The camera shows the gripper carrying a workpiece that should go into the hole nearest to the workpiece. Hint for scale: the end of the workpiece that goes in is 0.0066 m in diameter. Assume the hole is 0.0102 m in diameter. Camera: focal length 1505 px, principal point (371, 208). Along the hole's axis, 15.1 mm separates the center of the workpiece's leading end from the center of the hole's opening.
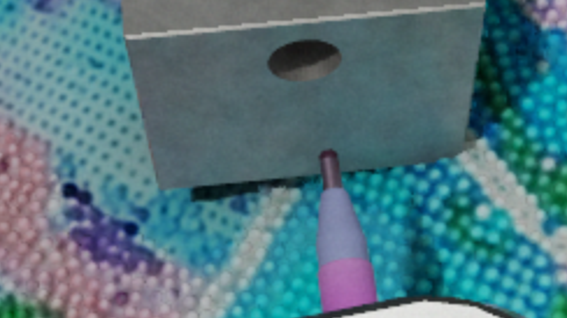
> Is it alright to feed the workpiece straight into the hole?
No. Swing the workpiece's tail end 5° towards the camera, pivoting on its leading end. Move the workpiece 0.15 cm left. Then push it straight in.
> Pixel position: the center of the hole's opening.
(304, 61)
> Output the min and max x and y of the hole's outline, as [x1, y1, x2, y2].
[267, 39, 341, 81]
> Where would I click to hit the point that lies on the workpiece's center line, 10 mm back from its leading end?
(338, 222)
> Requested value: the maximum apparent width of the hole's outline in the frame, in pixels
74
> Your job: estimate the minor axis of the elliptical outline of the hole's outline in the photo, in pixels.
41
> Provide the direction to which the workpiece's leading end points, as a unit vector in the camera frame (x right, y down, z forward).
[-0.14, -0.92, 0.37]
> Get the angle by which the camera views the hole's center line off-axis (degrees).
57
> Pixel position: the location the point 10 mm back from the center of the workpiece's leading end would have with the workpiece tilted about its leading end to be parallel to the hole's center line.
(336, 219)
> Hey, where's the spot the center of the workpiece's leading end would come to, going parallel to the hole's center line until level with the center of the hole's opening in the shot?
(315, 57)
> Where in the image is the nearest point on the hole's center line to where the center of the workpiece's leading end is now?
(316, 155)
